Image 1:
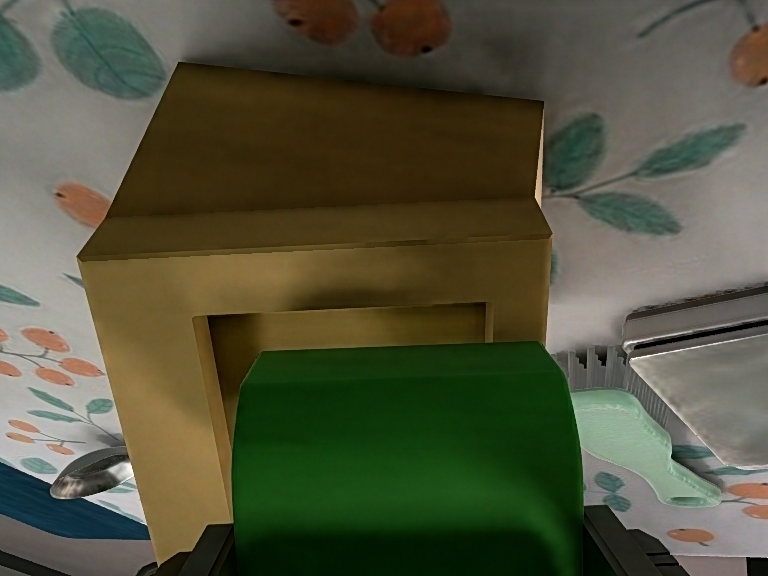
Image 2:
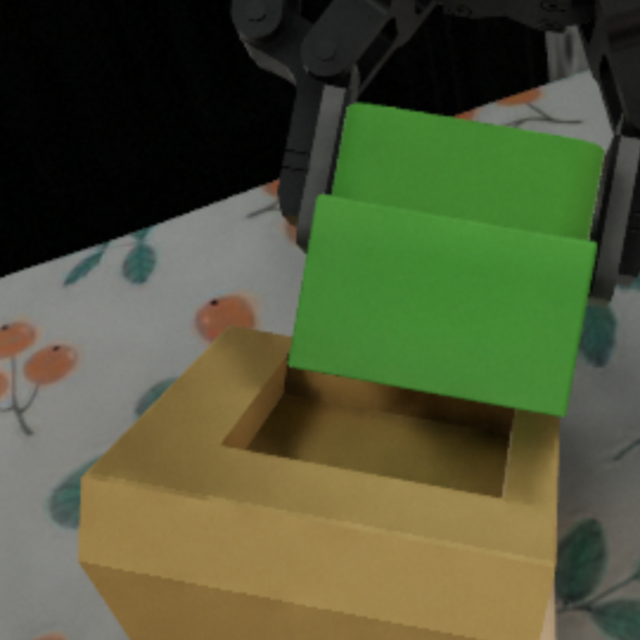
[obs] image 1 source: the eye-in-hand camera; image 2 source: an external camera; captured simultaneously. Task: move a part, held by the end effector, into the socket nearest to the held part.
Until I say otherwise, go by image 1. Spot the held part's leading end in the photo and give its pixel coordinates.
(404, 479)

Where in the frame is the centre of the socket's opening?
(352, 429)

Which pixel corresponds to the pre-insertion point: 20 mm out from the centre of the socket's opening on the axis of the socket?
(350, 488)

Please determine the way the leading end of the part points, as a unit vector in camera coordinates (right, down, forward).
[0.00, -0.18, 0.98]

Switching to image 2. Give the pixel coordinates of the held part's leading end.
(435, 387)

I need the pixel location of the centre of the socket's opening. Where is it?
(384, 417)

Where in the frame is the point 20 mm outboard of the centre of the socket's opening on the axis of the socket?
(394, 344)

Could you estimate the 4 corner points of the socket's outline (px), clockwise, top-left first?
(288, 353), (517, 395), (504, 499), (219, 445)

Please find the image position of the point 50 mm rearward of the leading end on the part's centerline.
(471, 185)

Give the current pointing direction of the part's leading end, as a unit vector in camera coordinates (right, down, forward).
[-0.18, 0.98, 0.04]

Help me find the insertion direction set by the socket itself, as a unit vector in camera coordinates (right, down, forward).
[-0.15, 0.92, 0.35]

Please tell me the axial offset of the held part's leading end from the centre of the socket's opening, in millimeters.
12.6 mm

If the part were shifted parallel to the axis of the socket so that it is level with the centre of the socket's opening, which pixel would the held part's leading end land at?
(427, 433)

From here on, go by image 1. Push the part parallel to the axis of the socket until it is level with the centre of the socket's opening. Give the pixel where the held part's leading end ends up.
(402, 442)

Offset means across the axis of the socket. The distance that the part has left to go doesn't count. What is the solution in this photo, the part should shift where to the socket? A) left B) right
A

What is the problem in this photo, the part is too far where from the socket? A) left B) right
B

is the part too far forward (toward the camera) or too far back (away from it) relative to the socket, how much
too far back, 4.4 mm

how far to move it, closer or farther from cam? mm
closer, 4.4 mm

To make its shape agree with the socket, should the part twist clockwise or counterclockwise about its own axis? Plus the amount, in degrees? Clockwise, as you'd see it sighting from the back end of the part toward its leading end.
Counterclockwise, 1°

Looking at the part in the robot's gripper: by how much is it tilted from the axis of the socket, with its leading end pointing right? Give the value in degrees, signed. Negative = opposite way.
1

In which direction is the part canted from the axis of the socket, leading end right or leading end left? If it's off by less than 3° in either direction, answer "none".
none

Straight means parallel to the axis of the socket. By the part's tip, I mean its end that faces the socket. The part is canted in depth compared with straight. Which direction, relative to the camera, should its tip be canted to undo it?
Toward the camera

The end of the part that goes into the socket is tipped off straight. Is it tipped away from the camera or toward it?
away
